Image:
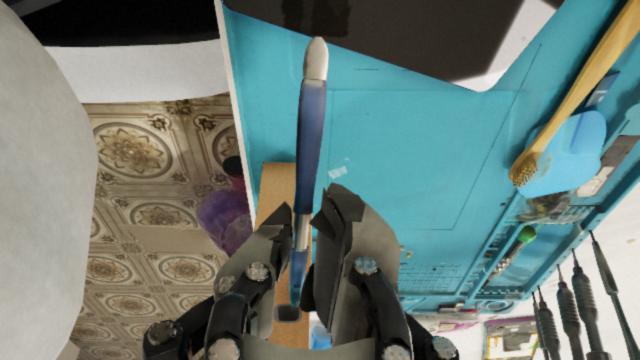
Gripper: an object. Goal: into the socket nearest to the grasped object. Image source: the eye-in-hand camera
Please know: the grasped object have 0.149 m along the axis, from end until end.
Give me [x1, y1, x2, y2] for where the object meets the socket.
[220, 250, 320, 350]
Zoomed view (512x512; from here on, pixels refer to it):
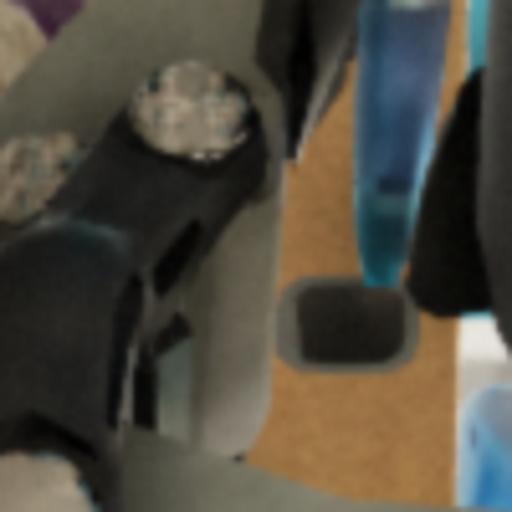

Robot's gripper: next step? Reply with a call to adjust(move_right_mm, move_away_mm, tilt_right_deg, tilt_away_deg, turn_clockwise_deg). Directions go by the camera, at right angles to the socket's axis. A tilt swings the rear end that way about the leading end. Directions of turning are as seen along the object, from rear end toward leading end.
adjust(-3.9, -1.1, -4, -7, 0)

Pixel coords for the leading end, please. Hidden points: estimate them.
(381, 282)

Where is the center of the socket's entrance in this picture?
(347, 323)

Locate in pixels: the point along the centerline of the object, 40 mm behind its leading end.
(402, 46)

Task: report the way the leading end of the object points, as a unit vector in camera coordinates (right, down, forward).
[-0.09, 0.75, 0.65]

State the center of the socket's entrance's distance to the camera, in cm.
24.0 cm

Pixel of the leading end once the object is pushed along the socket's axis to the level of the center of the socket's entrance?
(382, 310)
